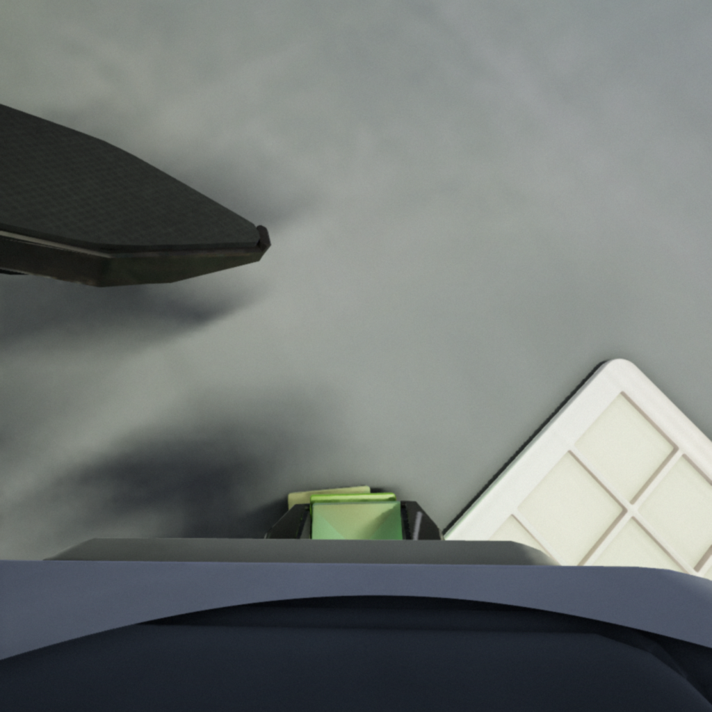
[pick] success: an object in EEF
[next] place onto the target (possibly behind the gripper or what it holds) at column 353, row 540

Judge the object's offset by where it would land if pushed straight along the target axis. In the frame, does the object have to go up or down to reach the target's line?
It has to go up in the frame.
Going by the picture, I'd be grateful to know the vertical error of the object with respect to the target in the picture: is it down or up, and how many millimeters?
Down, 1.5 mm
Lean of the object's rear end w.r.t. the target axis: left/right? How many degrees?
Right, 2°
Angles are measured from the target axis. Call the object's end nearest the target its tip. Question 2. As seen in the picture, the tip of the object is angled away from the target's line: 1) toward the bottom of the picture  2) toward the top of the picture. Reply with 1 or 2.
2
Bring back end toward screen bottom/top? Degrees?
Toward screen top, 6°
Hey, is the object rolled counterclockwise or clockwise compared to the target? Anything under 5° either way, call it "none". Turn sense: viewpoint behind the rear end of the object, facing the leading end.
none
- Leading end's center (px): [356, 547]
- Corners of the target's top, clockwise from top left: [309, 495], [396, 493], [398, 586], [309, 590]
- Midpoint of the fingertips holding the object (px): [357, 509]
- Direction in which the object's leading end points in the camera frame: [-0.14, 0.09, 0.99]
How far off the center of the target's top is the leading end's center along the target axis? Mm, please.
Unclear from nearly end-on: roughly 0 to 8 mm. A side view would help.
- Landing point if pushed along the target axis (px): [355, 545]
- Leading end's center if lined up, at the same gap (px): [354, 542]
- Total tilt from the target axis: 6°
